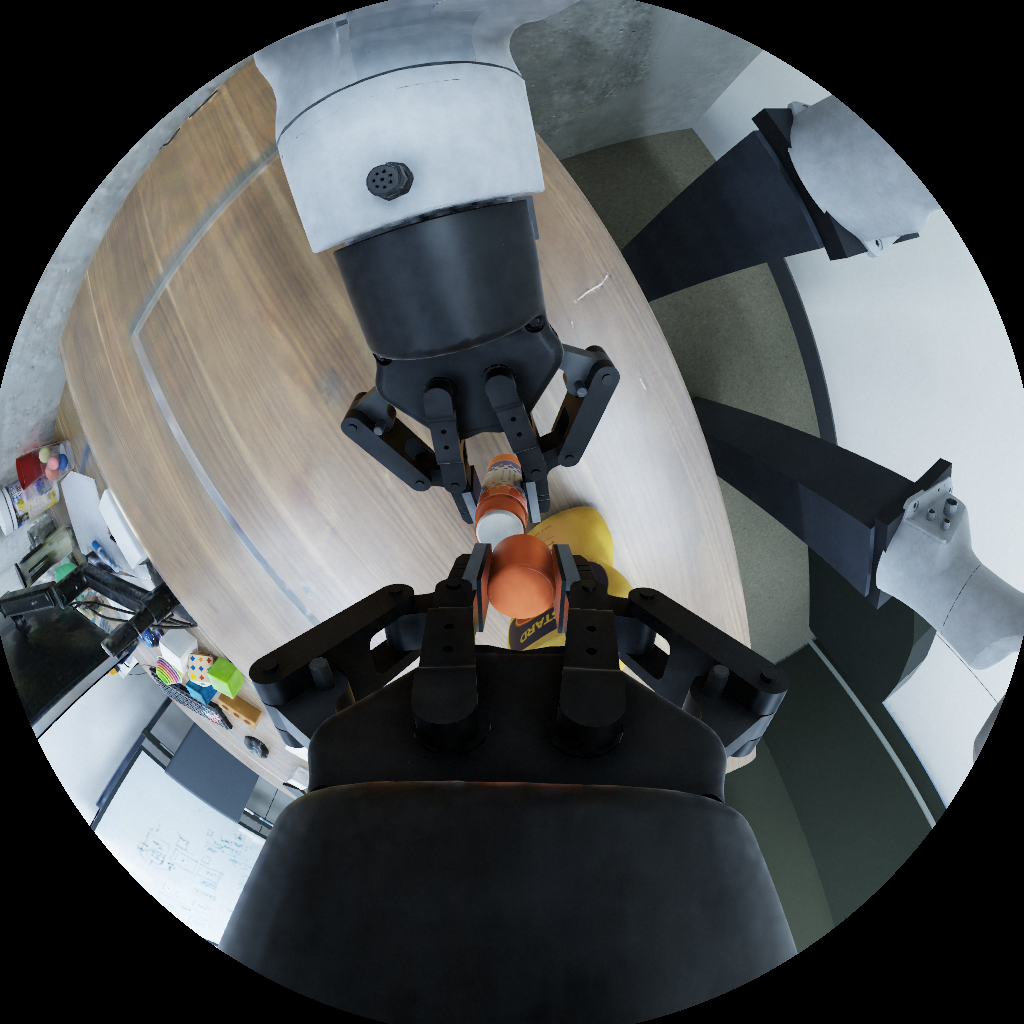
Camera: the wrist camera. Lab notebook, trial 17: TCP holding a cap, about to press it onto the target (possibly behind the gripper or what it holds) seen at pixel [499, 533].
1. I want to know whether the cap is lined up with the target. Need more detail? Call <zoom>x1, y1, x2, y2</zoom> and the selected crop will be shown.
<zoom>430, 470, 590, 630</zoom>
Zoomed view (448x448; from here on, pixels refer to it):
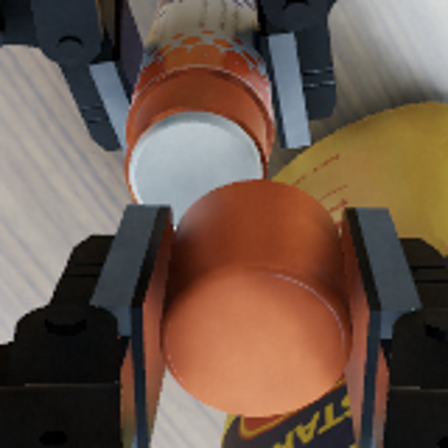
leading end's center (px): (256, 254)
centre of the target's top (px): (194, 178)
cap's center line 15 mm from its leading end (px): (256, 308)
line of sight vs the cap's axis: 31.7°
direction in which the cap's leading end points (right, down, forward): [0.03, -0.41, 0.91]
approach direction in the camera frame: [0.02, -0.41, 0.91]
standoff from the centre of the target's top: 15.6 mm
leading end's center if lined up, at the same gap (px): (188, 223)
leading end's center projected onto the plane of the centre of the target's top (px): (256, 207)
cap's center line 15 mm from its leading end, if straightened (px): (256, 308)

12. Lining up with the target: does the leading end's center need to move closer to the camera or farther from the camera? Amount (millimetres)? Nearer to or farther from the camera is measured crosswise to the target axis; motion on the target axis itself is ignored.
5.0 mm closer

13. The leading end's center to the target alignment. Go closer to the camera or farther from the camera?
closer

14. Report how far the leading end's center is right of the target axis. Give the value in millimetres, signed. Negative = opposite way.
11.0

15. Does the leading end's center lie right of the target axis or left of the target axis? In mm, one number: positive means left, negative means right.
-11.0
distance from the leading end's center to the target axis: 12.1 mm
